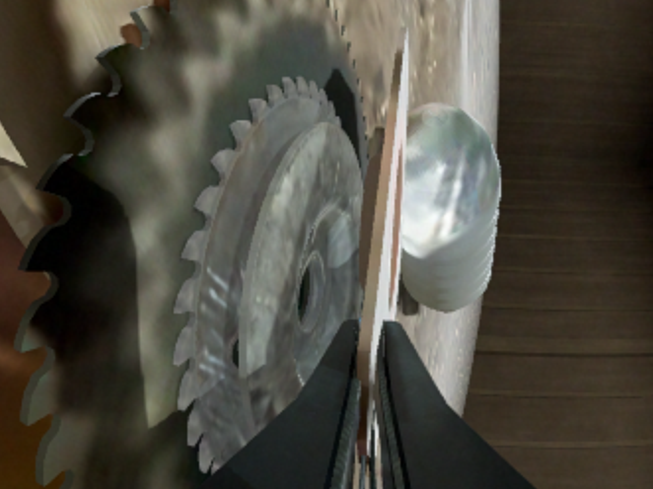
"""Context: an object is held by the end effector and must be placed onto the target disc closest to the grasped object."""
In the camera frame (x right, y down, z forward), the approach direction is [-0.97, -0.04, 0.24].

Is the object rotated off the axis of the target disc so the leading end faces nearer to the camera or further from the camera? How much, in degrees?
7° nearer
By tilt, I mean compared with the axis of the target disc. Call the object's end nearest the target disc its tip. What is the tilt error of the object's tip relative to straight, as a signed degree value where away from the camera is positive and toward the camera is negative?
-7°
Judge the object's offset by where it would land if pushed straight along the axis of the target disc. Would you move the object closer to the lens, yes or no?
Yes
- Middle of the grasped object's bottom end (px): (367, 223)
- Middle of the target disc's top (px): (330, 288)
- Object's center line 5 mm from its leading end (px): (385, 225)
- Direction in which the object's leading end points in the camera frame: [-0.99, -0.06, 0.11]
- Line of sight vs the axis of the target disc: 73°
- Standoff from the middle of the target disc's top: 5.3 mm
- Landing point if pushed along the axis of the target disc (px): (350, 222)
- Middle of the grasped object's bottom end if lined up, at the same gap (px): (350, 290)
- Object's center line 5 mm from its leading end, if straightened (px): (384, 225)
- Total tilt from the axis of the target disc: 7°
